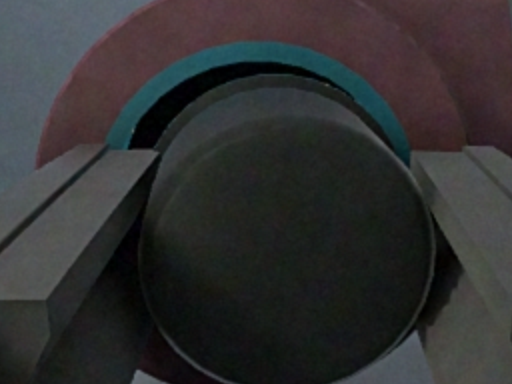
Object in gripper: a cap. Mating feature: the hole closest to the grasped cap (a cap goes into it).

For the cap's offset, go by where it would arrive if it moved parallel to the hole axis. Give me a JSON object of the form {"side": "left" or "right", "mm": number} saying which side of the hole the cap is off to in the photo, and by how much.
{"side": "right", "mm": 2.5}

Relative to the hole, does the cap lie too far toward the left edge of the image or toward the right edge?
It lies too far toward the right edge.
